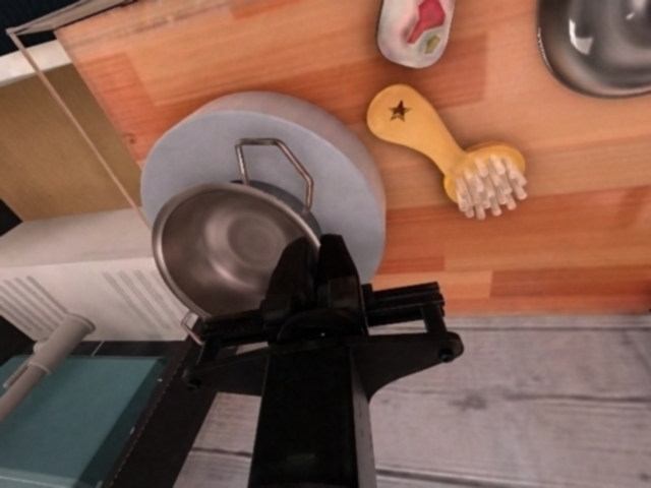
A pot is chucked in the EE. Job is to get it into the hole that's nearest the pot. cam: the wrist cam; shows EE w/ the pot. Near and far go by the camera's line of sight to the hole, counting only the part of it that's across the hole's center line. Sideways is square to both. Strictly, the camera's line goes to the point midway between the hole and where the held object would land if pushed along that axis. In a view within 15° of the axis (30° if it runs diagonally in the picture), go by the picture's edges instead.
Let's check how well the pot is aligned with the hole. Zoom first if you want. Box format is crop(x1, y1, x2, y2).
crop(160, 110, 390, 340)
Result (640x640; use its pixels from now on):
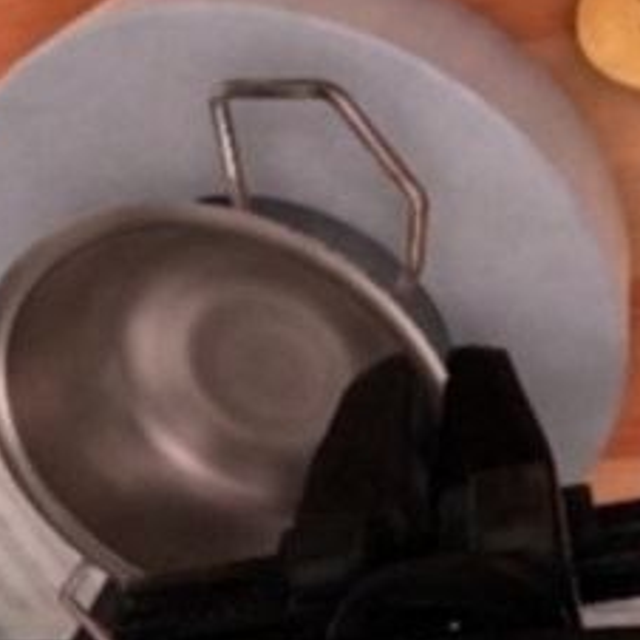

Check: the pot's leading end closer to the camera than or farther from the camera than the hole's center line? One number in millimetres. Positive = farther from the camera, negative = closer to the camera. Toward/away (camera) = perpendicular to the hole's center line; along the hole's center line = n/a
-1

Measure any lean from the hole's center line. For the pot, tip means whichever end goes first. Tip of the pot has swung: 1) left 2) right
2

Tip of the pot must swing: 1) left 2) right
1

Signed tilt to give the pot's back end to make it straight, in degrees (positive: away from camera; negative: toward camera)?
+8°

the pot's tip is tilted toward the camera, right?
no

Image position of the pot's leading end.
(273, 368)

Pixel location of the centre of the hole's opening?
(281, 353)

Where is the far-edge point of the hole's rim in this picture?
(229, 456)

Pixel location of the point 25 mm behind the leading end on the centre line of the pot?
(228, 434)

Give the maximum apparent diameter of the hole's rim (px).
364 px

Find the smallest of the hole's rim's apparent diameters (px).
260 px

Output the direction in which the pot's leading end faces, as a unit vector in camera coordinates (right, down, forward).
[0.17, -0.50, 0.85]

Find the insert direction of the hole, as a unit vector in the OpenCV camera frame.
[0.16, -0.63, 0.76]

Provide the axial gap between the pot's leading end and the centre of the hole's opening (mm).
6 mm

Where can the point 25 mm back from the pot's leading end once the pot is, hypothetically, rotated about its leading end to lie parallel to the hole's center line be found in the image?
(232, 450)
